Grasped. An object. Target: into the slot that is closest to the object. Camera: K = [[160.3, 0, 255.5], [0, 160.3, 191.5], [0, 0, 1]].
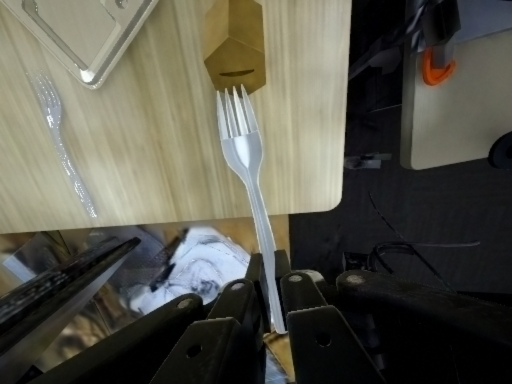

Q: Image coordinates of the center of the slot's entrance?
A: [237, 73]
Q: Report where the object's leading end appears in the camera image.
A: [229, 87]
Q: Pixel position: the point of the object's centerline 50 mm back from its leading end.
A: [244, 156]
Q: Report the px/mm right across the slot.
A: 1.5
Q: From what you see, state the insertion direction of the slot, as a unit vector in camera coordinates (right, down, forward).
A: [-0.03, -0.98, 0.21]
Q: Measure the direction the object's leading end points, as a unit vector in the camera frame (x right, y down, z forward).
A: [-0.22, -0.97, 0.09]
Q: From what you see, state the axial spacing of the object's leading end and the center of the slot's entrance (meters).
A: 0.0045 m
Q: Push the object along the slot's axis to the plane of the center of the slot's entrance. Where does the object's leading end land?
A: [229, 81]
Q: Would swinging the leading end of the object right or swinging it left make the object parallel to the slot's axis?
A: Right
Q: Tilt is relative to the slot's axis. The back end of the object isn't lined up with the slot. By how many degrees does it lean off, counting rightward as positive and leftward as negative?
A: +12°
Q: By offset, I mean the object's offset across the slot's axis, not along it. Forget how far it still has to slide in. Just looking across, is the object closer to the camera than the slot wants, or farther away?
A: farther away
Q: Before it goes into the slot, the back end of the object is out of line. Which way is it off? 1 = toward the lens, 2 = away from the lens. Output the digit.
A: 2
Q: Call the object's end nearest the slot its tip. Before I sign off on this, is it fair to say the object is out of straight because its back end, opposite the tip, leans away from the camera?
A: Yes
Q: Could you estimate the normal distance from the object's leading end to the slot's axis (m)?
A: 0.0080 m
